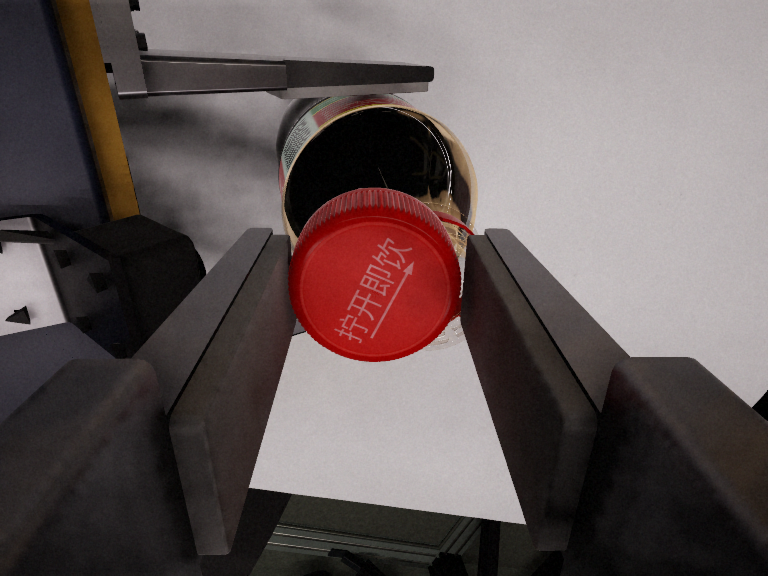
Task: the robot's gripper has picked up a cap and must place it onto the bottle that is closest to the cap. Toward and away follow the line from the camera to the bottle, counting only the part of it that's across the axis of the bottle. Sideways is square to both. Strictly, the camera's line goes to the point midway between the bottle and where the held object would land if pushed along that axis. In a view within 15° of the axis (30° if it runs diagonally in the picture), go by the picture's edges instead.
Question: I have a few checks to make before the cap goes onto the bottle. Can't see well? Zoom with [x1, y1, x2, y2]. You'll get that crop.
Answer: [160, 0, 630, 470]
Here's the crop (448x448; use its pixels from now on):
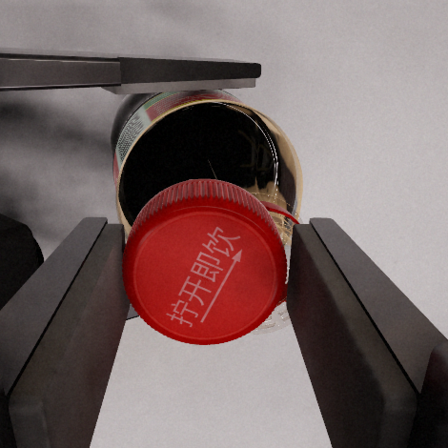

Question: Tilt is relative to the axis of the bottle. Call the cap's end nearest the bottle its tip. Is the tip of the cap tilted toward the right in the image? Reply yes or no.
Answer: yes

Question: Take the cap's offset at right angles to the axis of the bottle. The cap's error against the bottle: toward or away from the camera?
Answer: Toward

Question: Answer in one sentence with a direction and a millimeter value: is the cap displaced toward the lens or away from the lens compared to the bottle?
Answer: It is displaced 17.2 mm toward the lens.

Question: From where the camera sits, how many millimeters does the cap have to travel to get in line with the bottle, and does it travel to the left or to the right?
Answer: 7.9 mm, to the right

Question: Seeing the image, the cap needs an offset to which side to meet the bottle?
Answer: The right

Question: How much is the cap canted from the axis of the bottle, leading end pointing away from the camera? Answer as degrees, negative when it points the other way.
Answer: 8

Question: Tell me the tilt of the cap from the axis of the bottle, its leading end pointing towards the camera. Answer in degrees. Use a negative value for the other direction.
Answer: -8

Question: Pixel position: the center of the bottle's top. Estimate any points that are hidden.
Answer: (267, 288)

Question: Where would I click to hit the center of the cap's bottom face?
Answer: (204, 252)

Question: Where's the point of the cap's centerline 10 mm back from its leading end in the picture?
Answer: (204, 273)

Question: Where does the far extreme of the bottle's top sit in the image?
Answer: (287, 327)

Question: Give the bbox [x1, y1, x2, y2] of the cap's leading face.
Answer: [129, 177, 278, 316]

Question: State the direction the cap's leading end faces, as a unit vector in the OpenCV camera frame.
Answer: [-0.03, -0.43, 0.90]

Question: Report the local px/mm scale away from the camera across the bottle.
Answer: 3.7

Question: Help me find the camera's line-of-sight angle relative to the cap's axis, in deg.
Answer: 23

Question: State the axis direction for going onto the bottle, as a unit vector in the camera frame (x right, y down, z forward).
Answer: [-0.21, -0.47, 0.86]

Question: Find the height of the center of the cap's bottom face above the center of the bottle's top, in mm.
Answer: 2.8

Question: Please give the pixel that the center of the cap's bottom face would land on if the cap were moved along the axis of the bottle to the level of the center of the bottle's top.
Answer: (201, 246)
